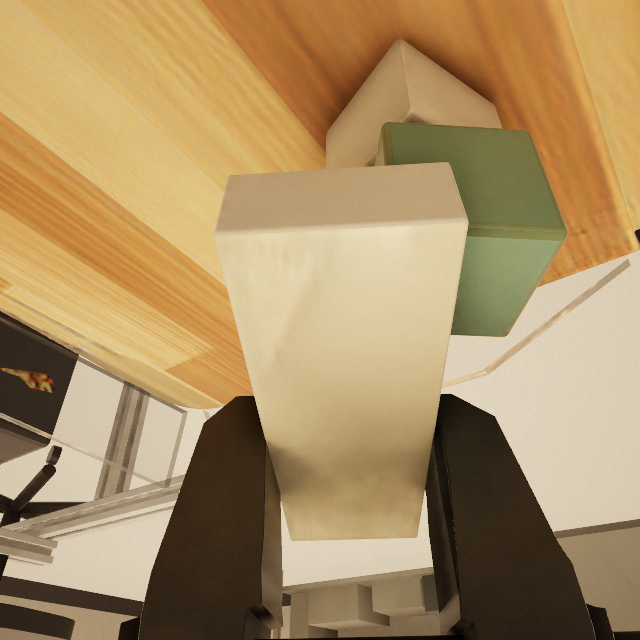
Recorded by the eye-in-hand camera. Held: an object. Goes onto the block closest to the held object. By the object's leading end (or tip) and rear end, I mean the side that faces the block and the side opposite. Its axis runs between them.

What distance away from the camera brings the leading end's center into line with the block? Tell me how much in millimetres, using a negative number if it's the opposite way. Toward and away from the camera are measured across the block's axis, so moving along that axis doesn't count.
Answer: -11.6
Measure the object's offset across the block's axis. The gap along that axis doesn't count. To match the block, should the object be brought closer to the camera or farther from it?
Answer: Closer
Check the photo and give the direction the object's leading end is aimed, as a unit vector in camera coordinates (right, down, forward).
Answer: [0.00, -0.72, 0.70]
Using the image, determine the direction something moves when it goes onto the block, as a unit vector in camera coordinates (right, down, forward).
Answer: [0.01, -0.80, 0.60]
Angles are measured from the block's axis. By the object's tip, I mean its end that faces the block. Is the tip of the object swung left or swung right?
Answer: It's swung left.
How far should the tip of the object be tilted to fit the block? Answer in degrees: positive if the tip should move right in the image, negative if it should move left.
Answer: +2°
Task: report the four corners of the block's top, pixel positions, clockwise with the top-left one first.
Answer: [390, 224], [575, 233], [509, 340], [366, 335]
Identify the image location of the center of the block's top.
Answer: [458, 290]
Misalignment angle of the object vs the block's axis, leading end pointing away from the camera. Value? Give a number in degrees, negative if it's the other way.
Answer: 7
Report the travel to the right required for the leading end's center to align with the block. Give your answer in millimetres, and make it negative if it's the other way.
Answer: 21.9
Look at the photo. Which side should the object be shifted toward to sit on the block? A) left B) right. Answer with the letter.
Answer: B
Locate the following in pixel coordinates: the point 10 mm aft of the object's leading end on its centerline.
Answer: [348, 419]
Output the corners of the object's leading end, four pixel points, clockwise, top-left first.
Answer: [226, 172], [449, 159], [410, 484], [293, 487]
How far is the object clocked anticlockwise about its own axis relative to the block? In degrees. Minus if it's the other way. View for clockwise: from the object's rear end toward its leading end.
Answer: 7
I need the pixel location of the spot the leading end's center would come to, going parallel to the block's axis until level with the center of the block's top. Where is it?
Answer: [345, 337]
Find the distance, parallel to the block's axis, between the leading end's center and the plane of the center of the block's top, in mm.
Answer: 8.9 mm
